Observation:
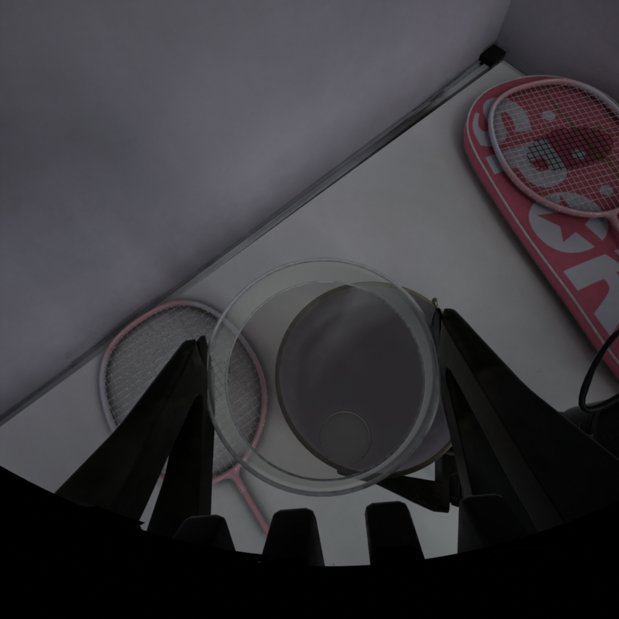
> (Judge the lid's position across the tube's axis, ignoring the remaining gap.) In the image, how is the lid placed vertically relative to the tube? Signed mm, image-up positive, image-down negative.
-2.4 mm

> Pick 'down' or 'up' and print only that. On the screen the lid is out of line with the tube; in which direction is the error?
down

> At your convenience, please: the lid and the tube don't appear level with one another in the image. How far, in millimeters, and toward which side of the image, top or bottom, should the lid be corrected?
Toward the top, 2.4 mm

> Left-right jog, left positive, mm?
-16.3 mm

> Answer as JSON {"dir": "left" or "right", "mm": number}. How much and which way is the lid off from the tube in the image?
{"dir": "left", "mm": 16.3}

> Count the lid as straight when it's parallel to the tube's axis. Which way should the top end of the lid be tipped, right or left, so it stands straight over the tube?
It should be tipped right.

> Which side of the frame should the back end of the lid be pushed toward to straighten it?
Right

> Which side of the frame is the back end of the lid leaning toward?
Left

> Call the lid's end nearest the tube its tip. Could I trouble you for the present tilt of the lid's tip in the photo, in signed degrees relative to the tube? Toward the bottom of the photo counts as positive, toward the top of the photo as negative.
-2°
